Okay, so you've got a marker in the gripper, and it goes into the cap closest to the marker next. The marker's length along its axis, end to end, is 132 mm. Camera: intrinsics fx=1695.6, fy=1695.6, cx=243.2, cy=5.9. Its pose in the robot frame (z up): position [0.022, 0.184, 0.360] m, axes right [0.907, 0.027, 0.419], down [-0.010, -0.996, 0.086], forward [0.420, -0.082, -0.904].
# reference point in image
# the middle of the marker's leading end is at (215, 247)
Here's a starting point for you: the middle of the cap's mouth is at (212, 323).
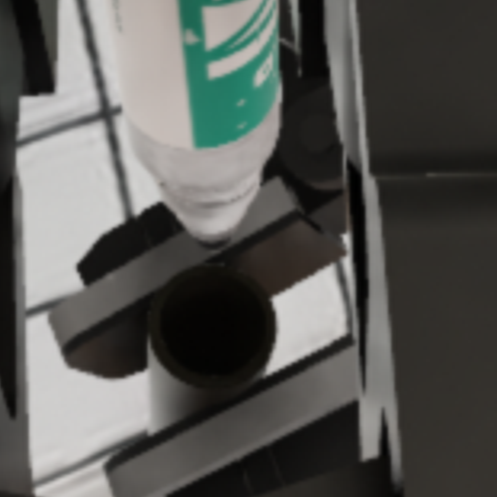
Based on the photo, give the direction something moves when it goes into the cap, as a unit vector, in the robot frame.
[0.29, -0.58, -0.76]
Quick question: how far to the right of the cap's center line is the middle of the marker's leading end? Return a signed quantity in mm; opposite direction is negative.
-1.1
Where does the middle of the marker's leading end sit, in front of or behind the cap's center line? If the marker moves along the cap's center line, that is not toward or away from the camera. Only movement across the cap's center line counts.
behind
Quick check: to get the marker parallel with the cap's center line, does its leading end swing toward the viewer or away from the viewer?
away
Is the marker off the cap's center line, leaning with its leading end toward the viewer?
yes
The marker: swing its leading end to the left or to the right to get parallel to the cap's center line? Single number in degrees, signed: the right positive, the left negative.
-6
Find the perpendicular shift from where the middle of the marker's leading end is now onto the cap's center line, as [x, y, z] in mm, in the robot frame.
[-0.5, -3.5, 2.5]
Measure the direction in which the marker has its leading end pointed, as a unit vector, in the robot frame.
[0.37, -0.63, -0.68]
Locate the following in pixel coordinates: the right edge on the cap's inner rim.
(265, 331)
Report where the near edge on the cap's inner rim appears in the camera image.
(205, 374)
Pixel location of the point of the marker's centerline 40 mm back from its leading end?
(196, 62)
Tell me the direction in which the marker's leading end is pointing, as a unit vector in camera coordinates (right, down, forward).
[0.03, 0.56, 0.83]
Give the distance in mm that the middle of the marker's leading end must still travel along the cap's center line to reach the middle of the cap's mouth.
13.7 mm
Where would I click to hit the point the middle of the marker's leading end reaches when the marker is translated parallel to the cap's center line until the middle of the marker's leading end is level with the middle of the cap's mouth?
(209, 290)
